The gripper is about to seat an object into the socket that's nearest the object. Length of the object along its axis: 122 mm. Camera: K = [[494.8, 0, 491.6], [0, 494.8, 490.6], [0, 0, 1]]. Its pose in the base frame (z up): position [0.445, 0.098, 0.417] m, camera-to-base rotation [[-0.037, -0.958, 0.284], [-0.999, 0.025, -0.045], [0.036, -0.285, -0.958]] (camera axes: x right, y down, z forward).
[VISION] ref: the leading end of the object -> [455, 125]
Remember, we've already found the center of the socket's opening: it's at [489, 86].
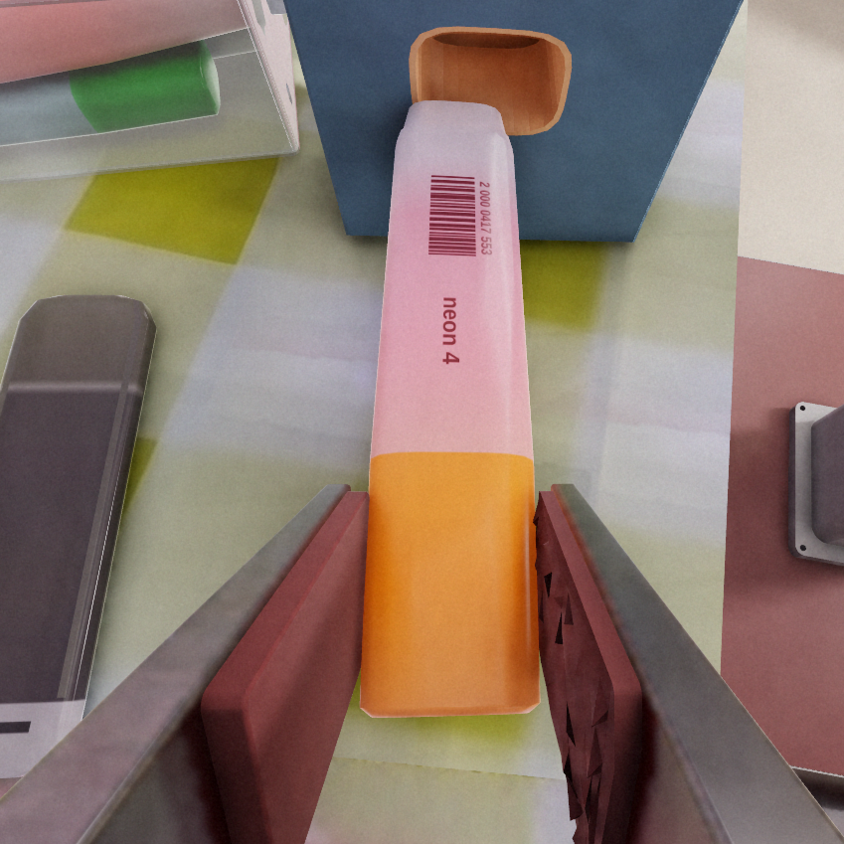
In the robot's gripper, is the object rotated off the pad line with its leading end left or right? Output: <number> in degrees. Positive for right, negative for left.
0
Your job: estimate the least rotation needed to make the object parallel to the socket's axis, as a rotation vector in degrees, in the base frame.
[0, -5, 1]
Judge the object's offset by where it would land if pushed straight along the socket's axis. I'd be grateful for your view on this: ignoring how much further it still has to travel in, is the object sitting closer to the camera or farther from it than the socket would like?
farther
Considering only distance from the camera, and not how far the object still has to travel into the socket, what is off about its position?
It is too far from the camera
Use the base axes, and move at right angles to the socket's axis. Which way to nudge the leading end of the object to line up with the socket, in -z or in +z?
+z
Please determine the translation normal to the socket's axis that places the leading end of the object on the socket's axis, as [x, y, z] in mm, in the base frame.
[0.0, -7.7, 7.4]
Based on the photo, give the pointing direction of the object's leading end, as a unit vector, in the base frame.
[1.00, -0.02, -0.09]
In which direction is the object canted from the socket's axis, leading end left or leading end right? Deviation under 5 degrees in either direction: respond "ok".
ok
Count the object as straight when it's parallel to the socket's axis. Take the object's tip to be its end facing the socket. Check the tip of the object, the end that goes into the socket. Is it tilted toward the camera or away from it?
Away from it
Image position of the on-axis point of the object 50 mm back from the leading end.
[454, 298]
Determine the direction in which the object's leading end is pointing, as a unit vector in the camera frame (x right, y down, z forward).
[-0.02, -0.93, 0.37]
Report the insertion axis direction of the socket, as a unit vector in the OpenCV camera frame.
[-0.04, -0.96, 0.28]
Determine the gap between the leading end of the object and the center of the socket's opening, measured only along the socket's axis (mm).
1.5 mm
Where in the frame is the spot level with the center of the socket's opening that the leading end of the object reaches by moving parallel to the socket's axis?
[455, 120]
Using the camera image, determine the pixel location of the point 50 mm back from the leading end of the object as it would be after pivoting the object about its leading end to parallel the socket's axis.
[459, 314]
